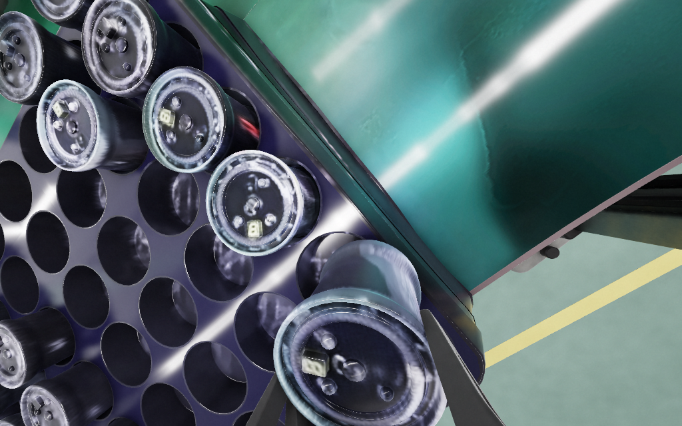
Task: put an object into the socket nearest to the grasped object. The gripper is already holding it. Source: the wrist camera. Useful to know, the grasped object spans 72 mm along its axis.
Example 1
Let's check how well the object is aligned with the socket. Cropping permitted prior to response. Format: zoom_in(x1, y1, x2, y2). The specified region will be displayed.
zoom_in(260, 166, 520, 426)
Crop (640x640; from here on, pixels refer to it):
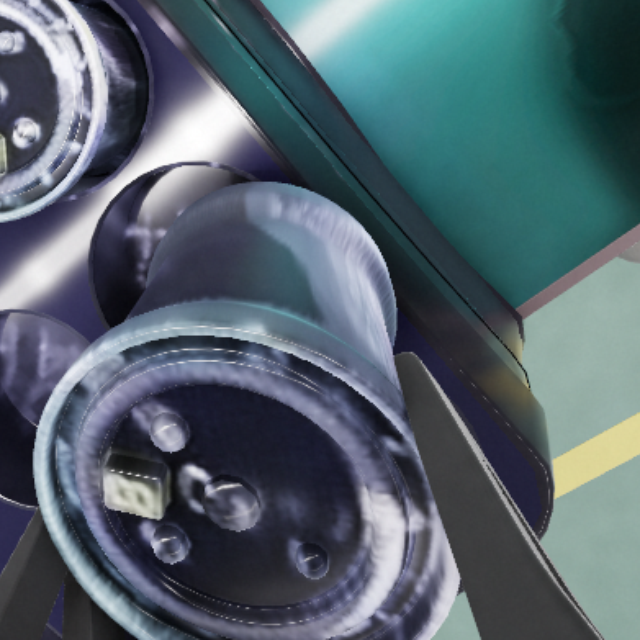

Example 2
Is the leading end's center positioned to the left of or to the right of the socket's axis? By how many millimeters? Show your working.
Leading end at (267, 291), socket at (195, 275)
Gap along the axis ≈ 7.5 mm
Pushed straight in, it lands at (269, 281)
Its miss has a component of 71.8 px to the right
Scale that way ≈ 3.15 px/mm
Offset = 71.8 / 3.15 = 22.8 mm
Final answer: 22.8 mm right

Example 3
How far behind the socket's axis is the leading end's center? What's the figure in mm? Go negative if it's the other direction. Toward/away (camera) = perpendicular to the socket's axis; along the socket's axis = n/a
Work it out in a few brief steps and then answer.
Leading end at (267, 291), socket at (195, 275)
Gap along the axis ≈ 7.5 mm
Pushed straight in, it lands at (269, 281)
Its miss has a component of 22.3 px toward the viewer
Scale that way ≈ 2.94 px/mm
Offset = 22.3 / 2.94 = 7.6 mm
Final answer: -7.6

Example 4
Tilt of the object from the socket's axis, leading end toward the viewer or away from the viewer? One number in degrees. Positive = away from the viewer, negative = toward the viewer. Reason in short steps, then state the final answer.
If it were straight, the object would be seen about 24° from end-on
It's seen about 31° from end-on
Its rear end leans 31 - 24 = 7° away from the viewer, so its leading end points toward the viewer
Final answer: -7
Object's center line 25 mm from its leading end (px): (258, 342)
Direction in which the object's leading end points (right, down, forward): [0.22, -0.19, 0.96]
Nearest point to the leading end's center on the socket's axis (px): (190, 284)
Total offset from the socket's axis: 24.0 mm
